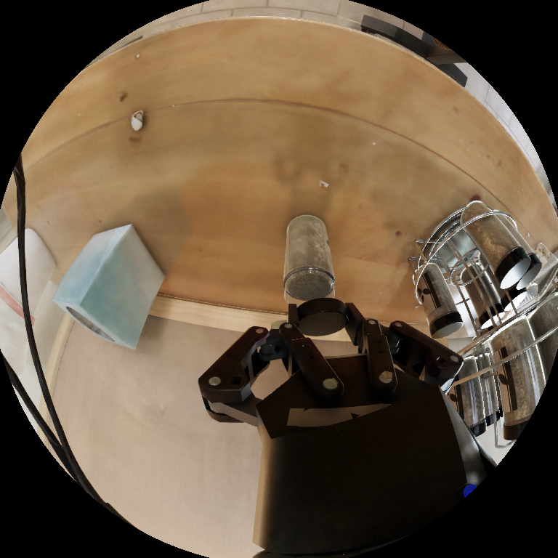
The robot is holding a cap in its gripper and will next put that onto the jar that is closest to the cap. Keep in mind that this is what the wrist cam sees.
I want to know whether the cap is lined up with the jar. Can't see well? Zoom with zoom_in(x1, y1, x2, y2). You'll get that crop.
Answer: zoom_in(260, 280, 370, 390)
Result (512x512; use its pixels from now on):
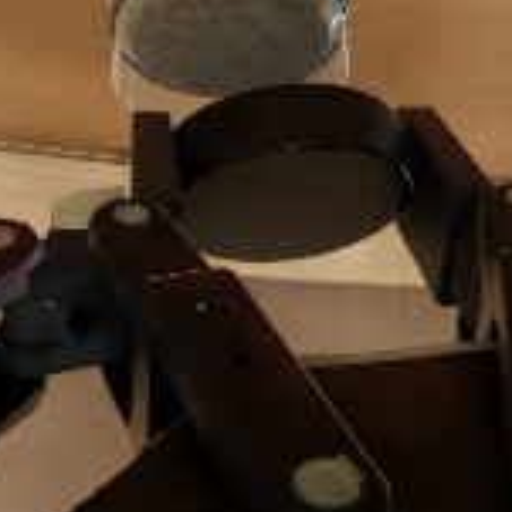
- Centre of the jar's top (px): (231, 81)
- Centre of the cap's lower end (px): (281, 152)
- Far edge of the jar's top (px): (236, 142)
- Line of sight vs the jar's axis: 55°
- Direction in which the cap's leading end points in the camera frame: [0.00, -0.76, 0.66]
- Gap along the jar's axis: 3 mm
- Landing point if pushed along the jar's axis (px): (280, 136)

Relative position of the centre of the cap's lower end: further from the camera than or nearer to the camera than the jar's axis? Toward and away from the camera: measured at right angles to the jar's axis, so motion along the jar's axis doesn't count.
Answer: Further

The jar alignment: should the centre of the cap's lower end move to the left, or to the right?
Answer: Left

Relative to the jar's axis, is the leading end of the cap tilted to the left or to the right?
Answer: Left
